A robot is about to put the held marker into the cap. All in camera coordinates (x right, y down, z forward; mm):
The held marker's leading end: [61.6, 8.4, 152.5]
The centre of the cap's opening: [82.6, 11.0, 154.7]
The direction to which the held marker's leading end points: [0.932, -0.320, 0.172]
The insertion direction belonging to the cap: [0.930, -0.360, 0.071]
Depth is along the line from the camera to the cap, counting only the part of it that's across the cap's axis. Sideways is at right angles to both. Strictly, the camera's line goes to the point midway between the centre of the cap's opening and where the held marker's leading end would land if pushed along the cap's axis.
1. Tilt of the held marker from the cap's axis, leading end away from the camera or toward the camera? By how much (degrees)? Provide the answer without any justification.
Away, 6°
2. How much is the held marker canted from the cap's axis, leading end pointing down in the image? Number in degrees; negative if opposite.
+1
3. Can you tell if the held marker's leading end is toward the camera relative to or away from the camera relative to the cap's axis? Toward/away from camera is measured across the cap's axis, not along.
Toward
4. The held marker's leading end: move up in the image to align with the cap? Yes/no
No
